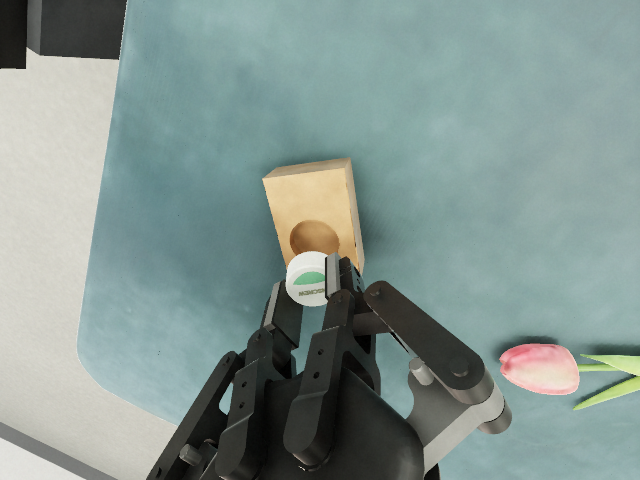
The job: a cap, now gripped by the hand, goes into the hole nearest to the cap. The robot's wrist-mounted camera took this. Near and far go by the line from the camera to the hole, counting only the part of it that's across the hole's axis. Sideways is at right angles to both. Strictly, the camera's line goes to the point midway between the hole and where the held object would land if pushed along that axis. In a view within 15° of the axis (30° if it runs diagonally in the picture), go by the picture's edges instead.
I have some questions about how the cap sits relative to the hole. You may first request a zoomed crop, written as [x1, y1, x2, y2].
[230, 200, 370, 340]
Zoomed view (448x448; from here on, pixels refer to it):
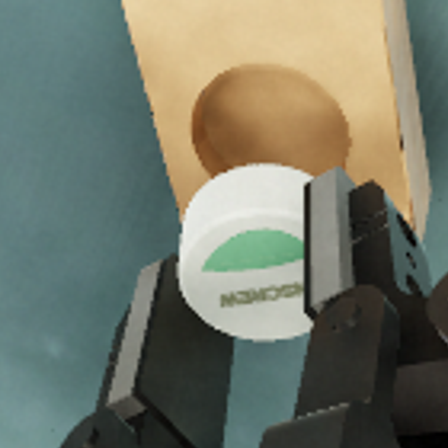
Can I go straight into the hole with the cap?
Not yet. Swing the cap's rear end 13 deg left, pivoting on its leading end. Move the cap 7 mm left and 8 mm to the near side. Then guide it straight in.
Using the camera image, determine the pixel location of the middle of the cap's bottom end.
[265, 232]
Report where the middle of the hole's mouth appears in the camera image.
[269, 138]
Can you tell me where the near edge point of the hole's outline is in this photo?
[298, 70]
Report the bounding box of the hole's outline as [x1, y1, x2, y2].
[190, 63, 350, 207]
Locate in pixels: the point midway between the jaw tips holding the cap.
[267, 273]
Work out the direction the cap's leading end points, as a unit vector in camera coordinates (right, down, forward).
[0.00, -0.53, 0.85]
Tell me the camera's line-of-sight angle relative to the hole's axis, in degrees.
31
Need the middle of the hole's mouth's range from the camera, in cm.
20.3 cm
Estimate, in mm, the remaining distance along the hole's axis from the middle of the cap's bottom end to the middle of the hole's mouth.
20 mm
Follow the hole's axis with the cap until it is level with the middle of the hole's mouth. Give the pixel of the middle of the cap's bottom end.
[287, 179]
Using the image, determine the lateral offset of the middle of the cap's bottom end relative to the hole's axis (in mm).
10
